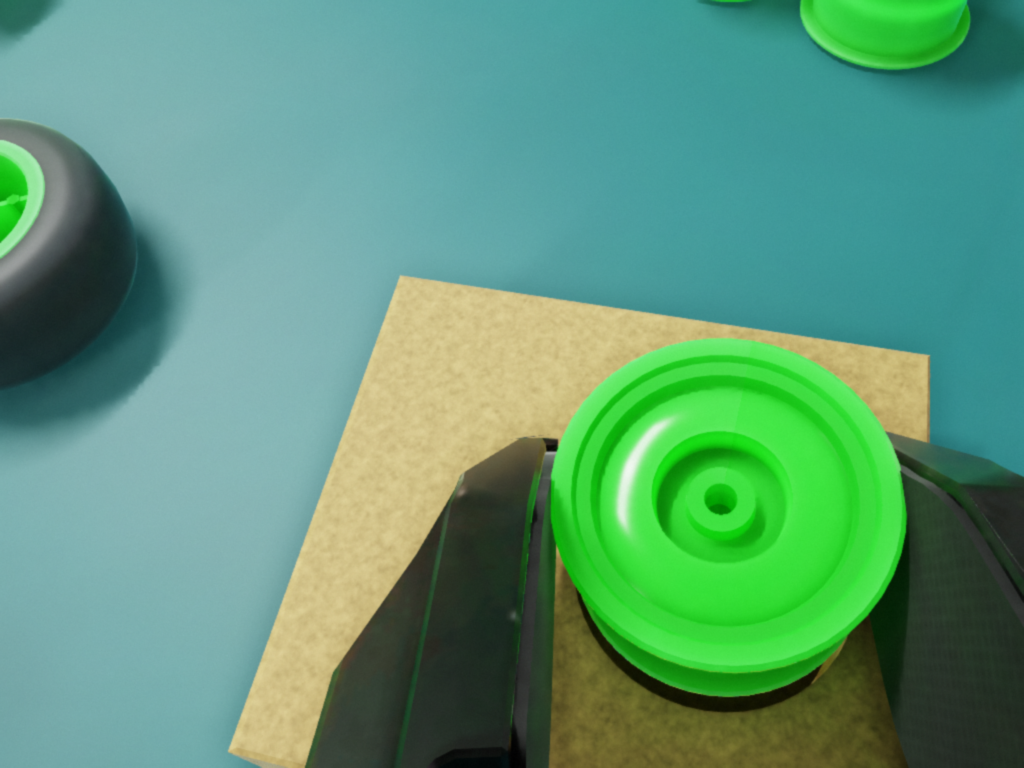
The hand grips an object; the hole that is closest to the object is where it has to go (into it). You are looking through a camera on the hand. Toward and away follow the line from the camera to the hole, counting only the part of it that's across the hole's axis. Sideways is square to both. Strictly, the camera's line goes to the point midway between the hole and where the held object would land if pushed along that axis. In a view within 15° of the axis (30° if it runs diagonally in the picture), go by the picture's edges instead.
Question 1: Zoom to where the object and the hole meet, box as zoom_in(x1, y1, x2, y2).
zoom_in(494, 238, 1024, 768)
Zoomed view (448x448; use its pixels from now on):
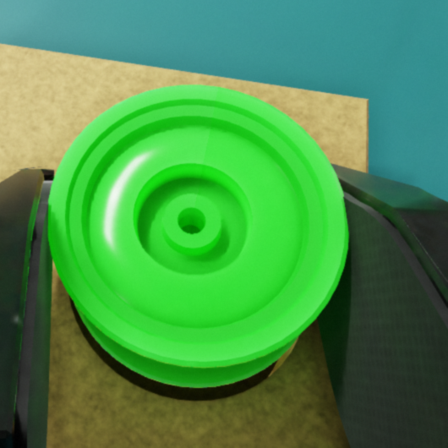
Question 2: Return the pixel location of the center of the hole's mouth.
[184, 278]
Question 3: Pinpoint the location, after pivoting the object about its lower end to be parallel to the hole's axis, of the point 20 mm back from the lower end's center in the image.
[209, 200]
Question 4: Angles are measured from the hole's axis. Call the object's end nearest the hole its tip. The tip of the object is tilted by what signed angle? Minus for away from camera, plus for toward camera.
-7°
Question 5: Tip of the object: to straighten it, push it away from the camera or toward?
Toward
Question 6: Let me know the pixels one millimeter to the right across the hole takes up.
7.0
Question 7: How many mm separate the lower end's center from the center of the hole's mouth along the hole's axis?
7.5 mm
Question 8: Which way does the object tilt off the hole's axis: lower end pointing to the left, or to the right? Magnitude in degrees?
Right, 4 deg
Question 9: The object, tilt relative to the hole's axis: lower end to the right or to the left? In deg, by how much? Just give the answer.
Right, 4 deg
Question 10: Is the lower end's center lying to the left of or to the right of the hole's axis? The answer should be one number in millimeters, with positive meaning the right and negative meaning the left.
-0.5
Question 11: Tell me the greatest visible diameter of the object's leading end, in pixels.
253 px
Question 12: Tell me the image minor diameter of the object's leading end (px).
237 px
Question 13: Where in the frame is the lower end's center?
[188, 259]
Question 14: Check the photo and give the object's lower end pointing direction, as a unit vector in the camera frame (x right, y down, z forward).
[0.18, 0.42, 0.89]
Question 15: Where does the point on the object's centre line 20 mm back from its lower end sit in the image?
[192, 215]
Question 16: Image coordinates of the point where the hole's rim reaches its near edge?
[144, 389]
